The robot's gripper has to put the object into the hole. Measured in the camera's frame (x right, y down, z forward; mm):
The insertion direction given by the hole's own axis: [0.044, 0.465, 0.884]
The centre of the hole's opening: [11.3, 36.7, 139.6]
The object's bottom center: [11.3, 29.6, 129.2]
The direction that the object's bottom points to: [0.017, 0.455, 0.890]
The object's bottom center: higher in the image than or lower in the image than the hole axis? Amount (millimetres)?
1.5 mm higher
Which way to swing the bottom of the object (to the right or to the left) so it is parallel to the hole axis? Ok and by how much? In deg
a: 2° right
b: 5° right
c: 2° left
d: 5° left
a
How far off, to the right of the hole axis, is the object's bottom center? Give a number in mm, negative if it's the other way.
0.6
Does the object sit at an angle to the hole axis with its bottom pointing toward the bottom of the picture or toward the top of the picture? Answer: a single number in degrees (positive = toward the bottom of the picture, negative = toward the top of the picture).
-1
